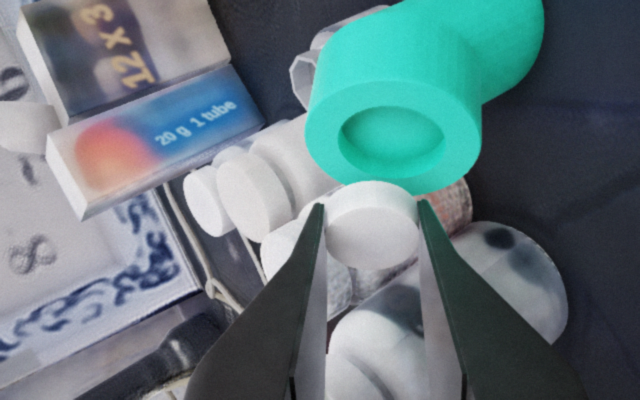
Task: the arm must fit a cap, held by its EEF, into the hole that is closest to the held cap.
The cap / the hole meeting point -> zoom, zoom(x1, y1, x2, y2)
zoom(250, 40, 510, 300)
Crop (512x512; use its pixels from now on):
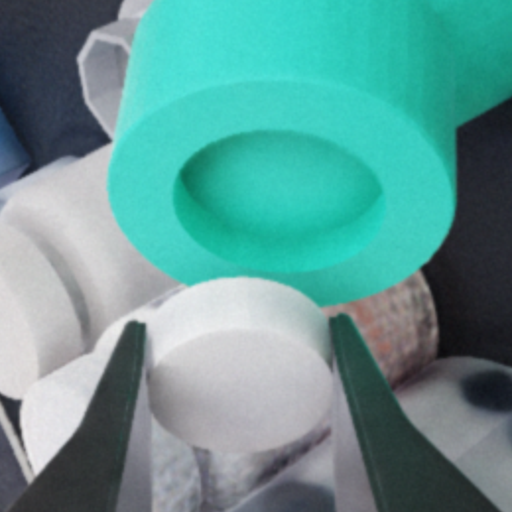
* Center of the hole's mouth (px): (278, 205)
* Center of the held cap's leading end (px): (236, 337)
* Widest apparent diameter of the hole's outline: 213 px
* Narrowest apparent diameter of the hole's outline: 142 px
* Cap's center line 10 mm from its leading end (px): (239, 389)
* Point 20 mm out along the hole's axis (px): (267, 319)
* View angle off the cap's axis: 47°
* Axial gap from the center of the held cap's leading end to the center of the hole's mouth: 11.4 mm
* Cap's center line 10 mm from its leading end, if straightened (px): (230, 394)
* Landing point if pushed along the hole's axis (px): (243, 275)
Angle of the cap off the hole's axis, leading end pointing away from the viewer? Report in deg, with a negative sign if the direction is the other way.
+8
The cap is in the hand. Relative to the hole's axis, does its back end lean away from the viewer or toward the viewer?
Toward
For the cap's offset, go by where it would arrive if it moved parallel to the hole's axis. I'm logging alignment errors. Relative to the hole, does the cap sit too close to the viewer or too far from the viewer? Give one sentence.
It sits too far from the viewer.
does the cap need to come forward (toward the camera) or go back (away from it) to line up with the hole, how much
forward, 16.4 mm
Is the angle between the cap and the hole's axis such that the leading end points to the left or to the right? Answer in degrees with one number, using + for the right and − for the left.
-7
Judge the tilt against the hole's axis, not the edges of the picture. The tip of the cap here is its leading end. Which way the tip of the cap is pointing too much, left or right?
It points too much to the left.
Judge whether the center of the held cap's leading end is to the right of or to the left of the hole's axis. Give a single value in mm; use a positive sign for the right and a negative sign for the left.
-3.9
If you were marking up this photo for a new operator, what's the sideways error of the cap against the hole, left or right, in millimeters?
Left, 3.9 mm
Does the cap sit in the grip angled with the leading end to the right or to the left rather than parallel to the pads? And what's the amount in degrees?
0°
